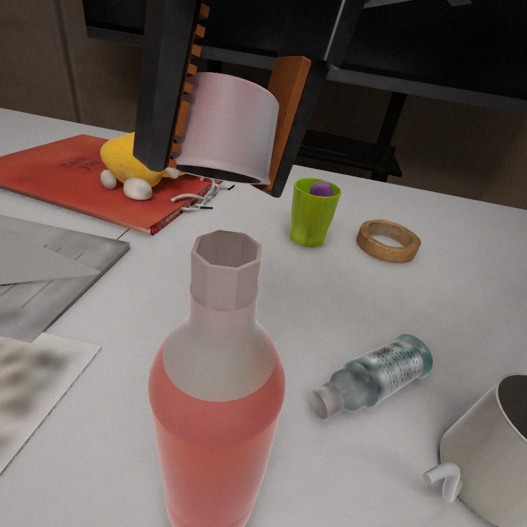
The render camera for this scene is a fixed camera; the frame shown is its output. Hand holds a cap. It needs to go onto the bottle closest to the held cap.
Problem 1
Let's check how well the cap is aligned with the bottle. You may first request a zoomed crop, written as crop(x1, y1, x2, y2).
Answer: crop(0, 40, 260, 300)
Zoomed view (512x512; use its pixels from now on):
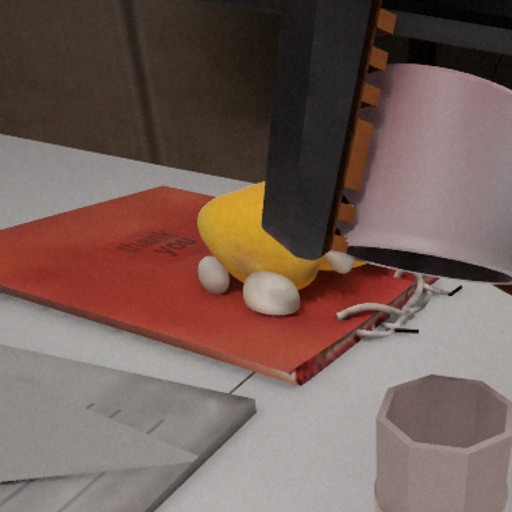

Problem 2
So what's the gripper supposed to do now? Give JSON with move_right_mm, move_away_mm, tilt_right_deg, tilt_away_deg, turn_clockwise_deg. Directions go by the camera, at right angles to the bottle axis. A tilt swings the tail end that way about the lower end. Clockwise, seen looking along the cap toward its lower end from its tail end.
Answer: {"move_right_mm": 4.4, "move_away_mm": -1.0, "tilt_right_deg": -5, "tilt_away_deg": -28, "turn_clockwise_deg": 0}
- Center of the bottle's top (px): [448, 410]
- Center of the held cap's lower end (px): [428, 265]
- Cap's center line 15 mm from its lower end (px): [442, 161]
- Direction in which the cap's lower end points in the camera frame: [-0.16, 0.98, 0.13]
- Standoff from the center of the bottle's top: 25 mm
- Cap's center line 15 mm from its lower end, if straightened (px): [433, 159]
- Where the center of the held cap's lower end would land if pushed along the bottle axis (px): [422, 405]
